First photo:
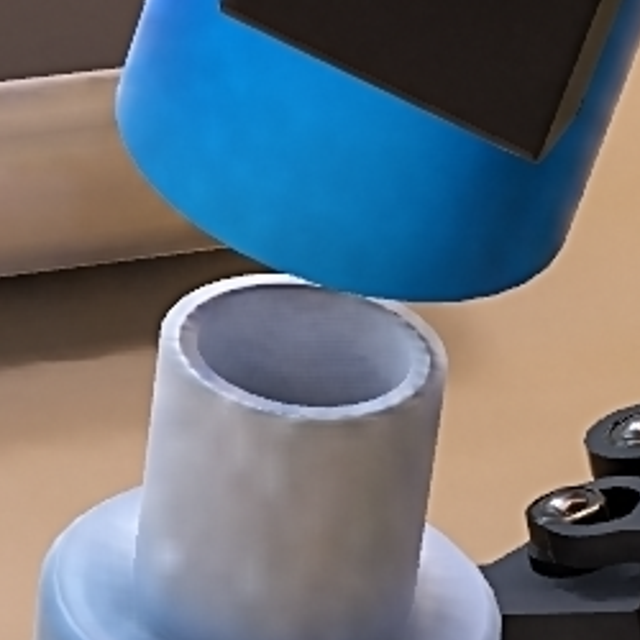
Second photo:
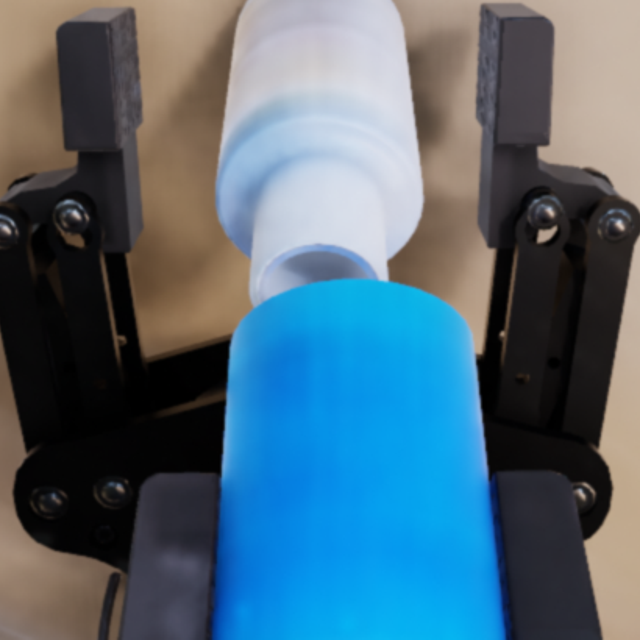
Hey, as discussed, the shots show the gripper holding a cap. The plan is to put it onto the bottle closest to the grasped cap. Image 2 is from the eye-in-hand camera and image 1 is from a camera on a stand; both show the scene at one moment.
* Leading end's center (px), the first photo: (344, 157)
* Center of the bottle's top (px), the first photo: (304, 348)
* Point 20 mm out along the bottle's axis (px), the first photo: (346, 32)
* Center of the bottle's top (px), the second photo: (319, 291)
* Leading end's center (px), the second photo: (352, 354)
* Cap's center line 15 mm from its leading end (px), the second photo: (354, 481)
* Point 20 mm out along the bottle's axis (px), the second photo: (318, 424)
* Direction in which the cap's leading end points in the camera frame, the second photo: [-0.01, -0.80, 0.61]
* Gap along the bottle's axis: 10.4 mm
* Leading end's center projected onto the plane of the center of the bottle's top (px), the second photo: (350, 289)
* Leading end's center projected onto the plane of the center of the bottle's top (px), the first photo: (322, 318)
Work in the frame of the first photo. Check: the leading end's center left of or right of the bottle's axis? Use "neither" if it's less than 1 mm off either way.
neither
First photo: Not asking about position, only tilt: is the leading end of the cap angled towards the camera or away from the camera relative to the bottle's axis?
Away
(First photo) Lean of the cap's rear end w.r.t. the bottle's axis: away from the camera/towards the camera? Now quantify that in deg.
3° towards
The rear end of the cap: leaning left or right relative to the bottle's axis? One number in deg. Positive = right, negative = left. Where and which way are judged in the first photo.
10
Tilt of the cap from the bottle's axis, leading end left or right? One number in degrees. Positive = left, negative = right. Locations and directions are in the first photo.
10
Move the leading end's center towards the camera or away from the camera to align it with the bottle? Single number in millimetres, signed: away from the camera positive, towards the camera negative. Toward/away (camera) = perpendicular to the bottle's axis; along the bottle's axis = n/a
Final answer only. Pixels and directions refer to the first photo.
-3.5
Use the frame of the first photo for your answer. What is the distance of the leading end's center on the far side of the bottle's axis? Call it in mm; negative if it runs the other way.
3.5
